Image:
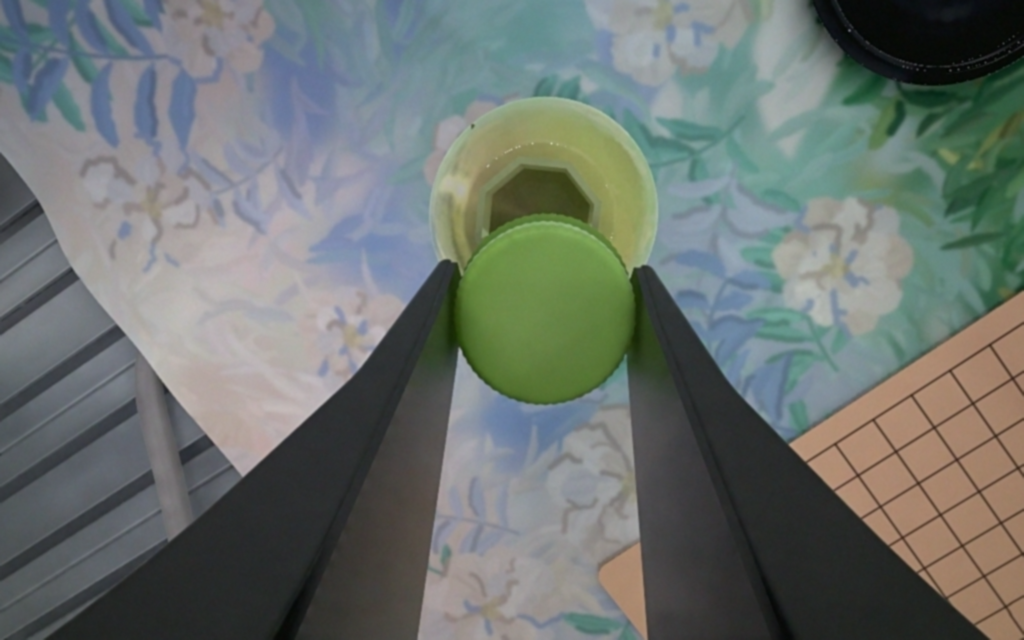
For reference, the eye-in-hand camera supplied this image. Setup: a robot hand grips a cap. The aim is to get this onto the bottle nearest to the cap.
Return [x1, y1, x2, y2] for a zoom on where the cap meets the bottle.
[270, 60, 740, 530]
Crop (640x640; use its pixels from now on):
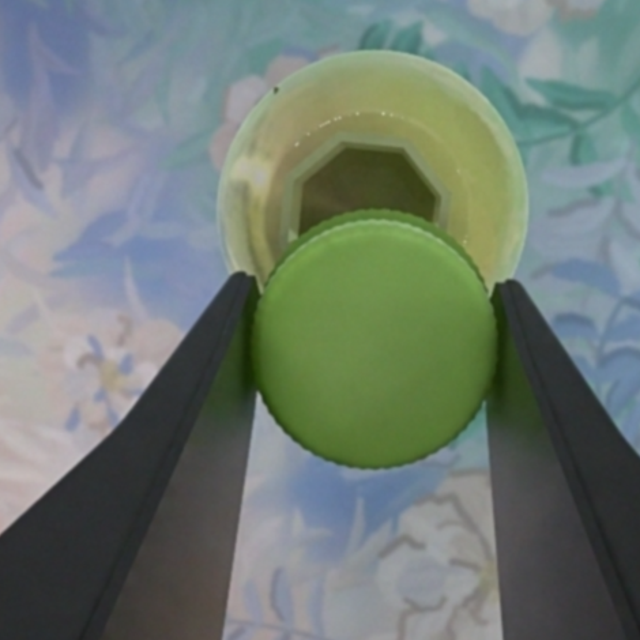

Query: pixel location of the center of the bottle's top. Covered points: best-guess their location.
(364, 219)

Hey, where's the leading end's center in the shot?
(373, 329)

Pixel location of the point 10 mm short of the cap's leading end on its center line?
(373, 341)

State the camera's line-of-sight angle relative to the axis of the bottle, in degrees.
2°

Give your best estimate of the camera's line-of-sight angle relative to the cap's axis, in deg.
9°

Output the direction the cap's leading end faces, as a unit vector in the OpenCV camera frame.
[0.05, -0.18, 0.98]

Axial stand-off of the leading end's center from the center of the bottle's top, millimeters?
Can't tell exactly when looking along the axis: about 5 to 20 mm. A side view would settle it.

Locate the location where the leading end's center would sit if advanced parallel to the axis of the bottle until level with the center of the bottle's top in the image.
(374, 318)

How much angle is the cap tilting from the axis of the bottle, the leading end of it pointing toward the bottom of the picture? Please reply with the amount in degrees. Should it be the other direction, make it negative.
-1

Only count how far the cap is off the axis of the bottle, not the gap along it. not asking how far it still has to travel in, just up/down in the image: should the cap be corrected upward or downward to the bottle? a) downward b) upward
b
